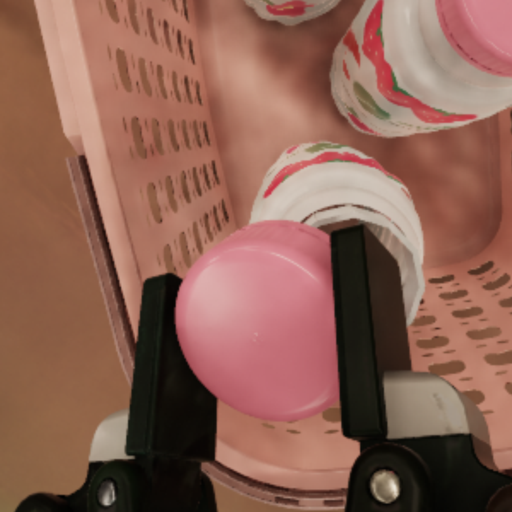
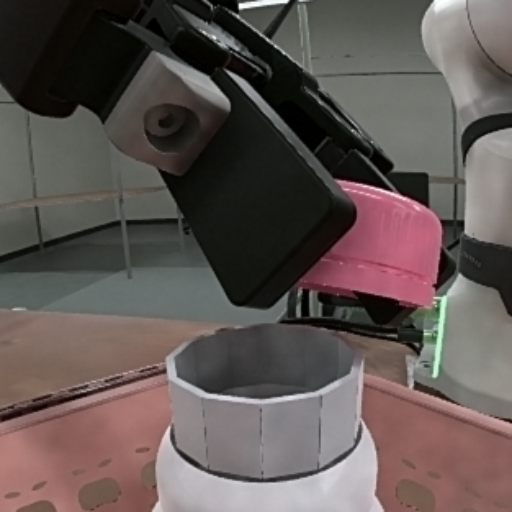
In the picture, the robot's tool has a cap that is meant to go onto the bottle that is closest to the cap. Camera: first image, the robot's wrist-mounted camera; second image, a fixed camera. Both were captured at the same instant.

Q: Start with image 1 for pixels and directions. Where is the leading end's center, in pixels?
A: (285, 306)

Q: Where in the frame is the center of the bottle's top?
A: (350, 284)

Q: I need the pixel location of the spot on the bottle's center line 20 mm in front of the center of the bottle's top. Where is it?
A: (360, 309)

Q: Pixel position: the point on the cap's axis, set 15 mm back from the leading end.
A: (260, 336)

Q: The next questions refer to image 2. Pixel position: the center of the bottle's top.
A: (264, 355)

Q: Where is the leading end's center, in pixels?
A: (325, 289)

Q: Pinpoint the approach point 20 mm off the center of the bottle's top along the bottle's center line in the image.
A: (260, 239)

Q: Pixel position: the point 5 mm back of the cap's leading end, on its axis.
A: (330, 262)

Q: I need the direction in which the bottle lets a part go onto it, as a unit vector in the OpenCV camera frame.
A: [0.07, 0.95, 0.31]

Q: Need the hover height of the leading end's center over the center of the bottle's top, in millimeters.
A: 8.6 mm

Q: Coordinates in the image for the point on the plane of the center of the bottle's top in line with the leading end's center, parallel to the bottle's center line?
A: (325, 333)

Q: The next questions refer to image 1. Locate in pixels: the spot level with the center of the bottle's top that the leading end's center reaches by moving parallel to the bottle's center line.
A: (286, 296)

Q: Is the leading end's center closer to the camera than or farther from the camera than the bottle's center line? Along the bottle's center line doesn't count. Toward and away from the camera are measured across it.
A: farther

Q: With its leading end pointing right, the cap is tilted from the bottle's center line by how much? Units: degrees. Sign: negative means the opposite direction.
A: +19

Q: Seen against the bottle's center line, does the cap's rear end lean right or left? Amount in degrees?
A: left, 19°

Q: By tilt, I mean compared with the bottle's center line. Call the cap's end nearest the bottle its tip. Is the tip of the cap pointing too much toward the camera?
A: Yes
